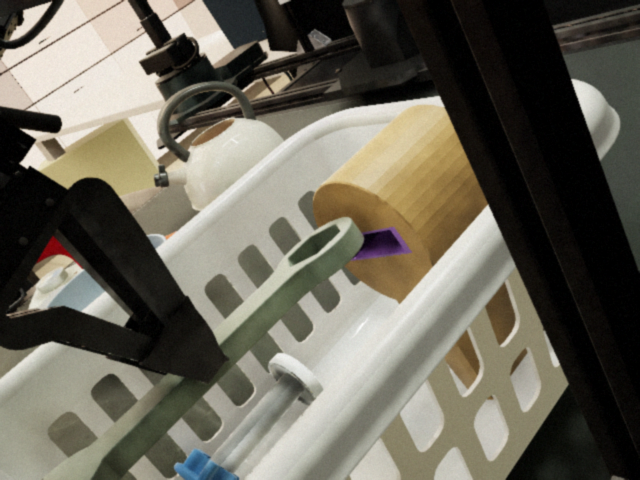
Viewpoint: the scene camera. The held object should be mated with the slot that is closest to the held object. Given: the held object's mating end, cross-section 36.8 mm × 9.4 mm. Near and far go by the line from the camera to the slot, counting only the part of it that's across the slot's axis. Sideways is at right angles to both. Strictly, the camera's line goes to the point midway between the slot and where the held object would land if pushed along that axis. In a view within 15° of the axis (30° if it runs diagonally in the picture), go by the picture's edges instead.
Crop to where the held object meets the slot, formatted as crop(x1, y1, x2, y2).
crop(60, 70, 430, 440)
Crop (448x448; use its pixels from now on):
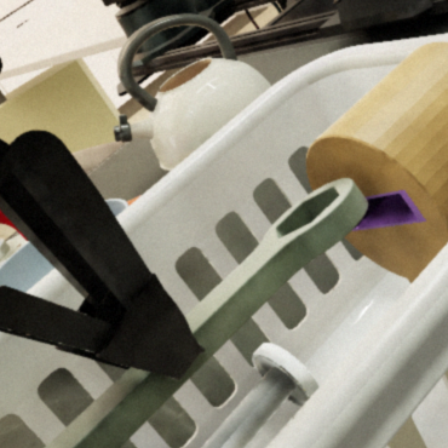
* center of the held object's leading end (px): (349, 188)
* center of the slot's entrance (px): (376, 212)
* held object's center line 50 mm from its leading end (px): (249, 285)
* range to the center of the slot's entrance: 28.5 cm
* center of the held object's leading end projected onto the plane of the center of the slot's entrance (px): (355, 183)
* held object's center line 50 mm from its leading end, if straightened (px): (250, 285)
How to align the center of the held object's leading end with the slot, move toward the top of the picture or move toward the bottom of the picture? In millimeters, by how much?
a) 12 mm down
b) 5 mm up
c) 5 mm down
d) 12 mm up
a
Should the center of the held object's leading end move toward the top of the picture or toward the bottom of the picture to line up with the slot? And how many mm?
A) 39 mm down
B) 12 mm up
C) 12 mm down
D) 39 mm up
C
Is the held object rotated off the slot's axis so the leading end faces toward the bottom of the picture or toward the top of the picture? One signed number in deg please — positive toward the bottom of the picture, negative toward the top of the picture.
0
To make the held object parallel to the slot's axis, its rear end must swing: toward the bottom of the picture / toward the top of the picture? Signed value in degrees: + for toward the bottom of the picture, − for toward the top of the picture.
0
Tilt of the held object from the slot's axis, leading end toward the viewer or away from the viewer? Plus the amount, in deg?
0°
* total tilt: 0°
